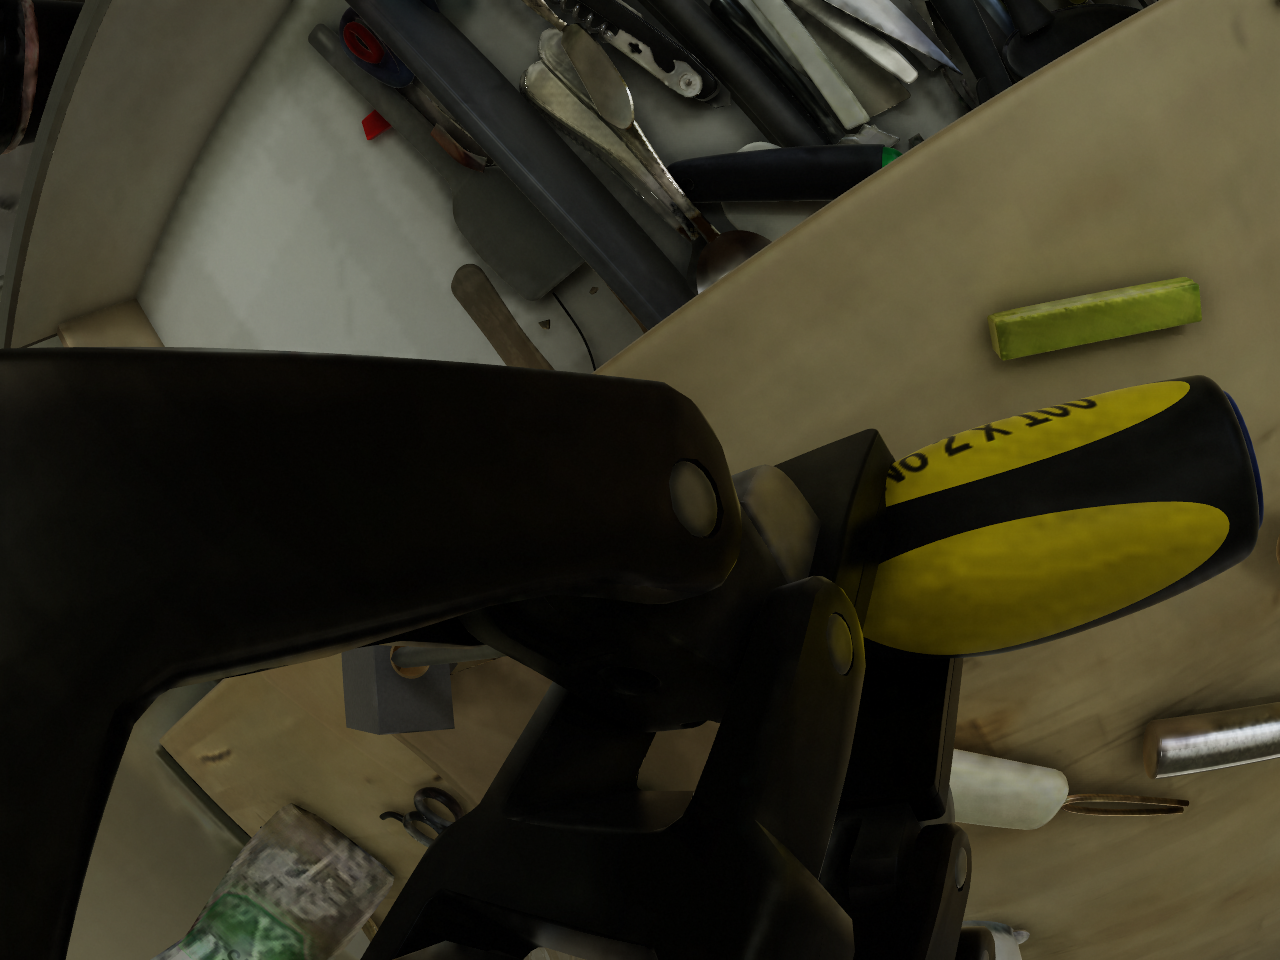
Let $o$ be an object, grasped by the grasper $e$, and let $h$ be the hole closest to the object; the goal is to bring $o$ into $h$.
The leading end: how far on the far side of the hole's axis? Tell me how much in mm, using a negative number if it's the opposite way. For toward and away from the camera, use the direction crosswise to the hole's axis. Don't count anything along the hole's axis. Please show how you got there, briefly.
Leading end at (393, 658), hole at (410, 656)
Gap along the axis ≈ 1.6 mm
Pushed straight in, it lands at (391, 659)
Its miss has a component of 19.4 px towards the camera
Scale that way ≈ 3.0 px/mm
Offset = 19.4 / 3.0 = 6.5 mm
So: -6.5
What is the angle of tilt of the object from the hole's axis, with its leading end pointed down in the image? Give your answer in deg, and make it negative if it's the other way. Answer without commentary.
1
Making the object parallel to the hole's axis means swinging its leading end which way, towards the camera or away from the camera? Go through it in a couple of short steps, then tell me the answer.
Leading end at (393, 658)
50 mm back along its center line: (484, 646)
If it were straight, that would be at (466, 651)
The difference has a component of 18.5 px away from the camera
At about 3.7 px/mm, that's 18.5 / 3.7 = 5.0 mm
Its back end leans asin(5.0 / 50) = 6° that way, so its leading end points towards the camera
So: away
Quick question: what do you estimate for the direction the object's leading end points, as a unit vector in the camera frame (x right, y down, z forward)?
[-0.73, 0.28, 0.62]
